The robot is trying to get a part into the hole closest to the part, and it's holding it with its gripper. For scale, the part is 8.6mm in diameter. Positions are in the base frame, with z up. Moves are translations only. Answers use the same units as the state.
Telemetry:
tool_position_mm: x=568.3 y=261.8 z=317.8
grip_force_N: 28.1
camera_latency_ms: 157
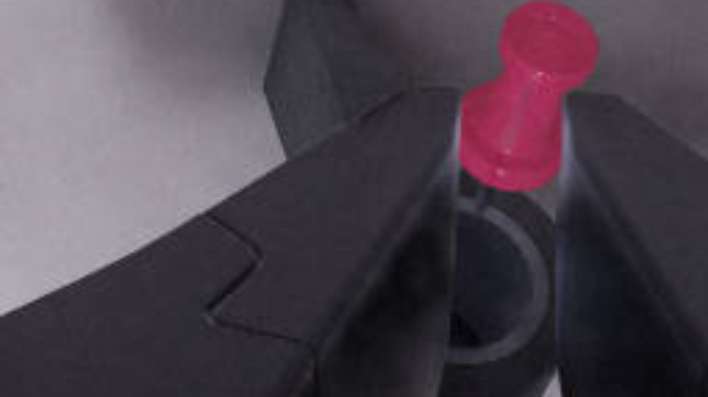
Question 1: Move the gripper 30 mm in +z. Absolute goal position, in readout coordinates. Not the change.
x=568.3 y=261.8 z=347.8
